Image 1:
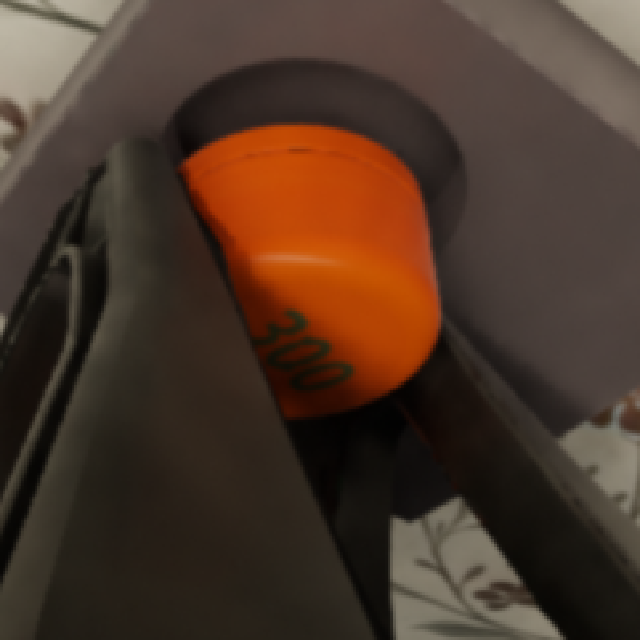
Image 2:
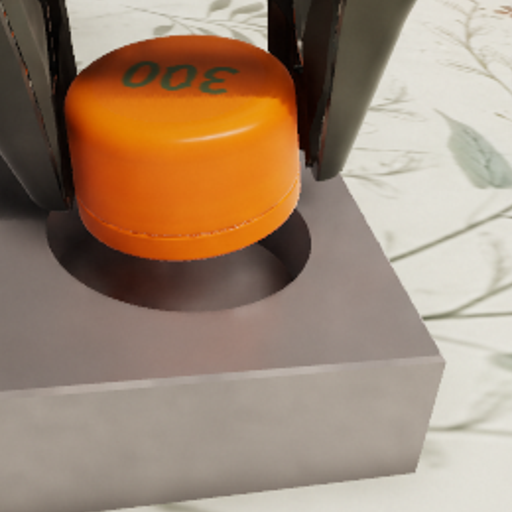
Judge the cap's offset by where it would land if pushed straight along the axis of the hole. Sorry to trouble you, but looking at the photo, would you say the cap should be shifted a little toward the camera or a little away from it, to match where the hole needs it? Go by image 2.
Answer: toward

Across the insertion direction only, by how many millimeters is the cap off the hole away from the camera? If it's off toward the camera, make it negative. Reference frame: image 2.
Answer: +1.9 mm

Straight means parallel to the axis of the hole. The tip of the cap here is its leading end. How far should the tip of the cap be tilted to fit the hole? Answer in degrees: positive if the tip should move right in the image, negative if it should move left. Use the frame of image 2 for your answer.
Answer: -10°

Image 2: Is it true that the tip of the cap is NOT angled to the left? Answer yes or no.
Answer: yes

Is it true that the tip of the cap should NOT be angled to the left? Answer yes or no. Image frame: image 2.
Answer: no

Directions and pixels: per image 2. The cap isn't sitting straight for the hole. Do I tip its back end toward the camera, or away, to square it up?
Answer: Away

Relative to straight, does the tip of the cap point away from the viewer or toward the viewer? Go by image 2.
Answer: away

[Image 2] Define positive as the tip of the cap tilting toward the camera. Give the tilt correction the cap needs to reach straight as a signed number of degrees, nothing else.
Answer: 4
